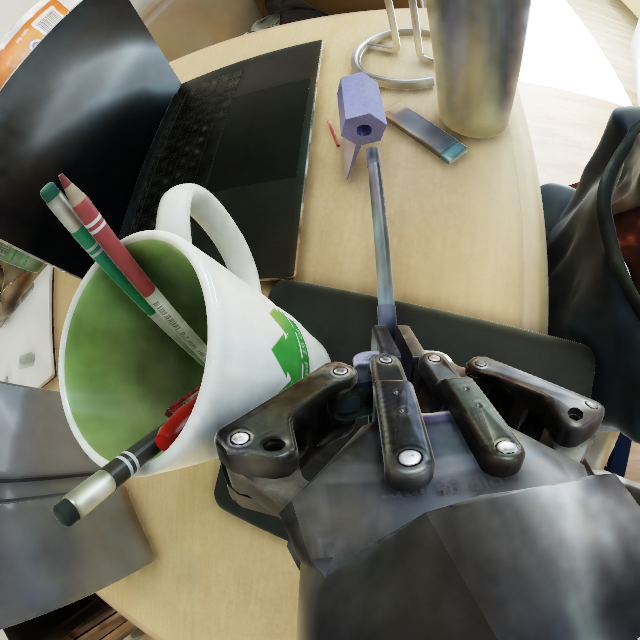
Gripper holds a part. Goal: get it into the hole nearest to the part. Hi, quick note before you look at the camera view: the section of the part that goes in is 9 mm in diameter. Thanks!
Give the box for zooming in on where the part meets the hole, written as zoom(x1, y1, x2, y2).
zoom(310, 90, 410, 190)
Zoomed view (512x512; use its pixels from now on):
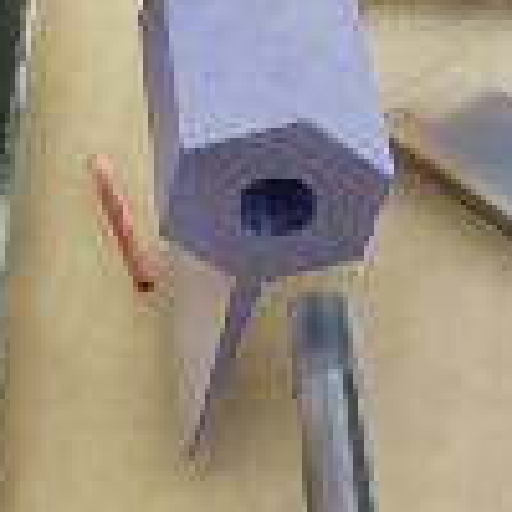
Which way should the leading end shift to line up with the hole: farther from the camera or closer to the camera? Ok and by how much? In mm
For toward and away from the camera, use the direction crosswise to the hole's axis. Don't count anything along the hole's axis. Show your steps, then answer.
Leading end at [318, 305], hole at [276, 206]
Gap along the axis ≈ 23.5 mm
Pushed straight in, it lands at [299, 189]
Its miss has a component of 14.2 px closer to the camera
Scale that way ≈ 4.9 px/mm
Offset = 14.2 / 4.9 = 2.9 mm
So: farther, 2.9 mm
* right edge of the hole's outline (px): [318, 202]
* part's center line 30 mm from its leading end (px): [338, 481]
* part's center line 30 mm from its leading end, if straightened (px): [343, 478]
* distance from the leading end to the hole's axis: 4.7 mm
